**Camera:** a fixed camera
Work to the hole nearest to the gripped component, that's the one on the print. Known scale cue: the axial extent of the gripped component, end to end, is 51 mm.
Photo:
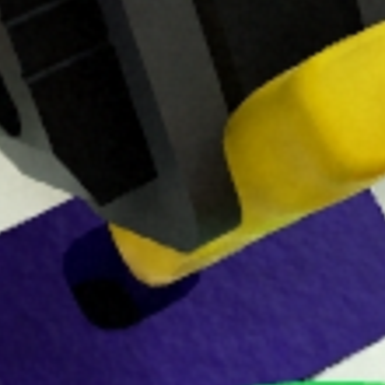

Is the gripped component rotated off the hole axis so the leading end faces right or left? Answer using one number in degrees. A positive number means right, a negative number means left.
-4.3

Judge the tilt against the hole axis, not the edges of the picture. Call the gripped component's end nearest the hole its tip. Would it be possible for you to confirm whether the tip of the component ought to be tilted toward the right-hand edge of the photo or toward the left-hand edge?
It ought to be tilted toward the right-hand edge.

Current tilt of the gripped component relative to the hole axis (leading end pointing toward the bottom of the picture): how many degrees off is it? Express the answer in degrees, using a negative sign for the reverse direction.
-4.6

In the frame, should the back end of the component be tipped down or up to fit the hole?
up

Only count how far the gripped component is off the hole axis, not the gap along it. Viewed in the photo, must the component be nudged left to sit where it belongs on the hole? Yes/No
Yes
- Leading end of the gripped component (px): (170, 228)
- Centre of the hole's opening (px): (131, 267)
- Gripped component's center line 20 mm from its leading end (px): (236, 185)
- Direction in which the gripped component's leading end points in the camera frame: [-0.32, 0.11, 0.94]
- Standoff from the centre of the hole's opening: 13.3 mm
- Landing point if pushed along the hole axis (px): (144, 261)
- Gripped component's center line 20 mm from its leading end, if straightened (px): (219, 165)
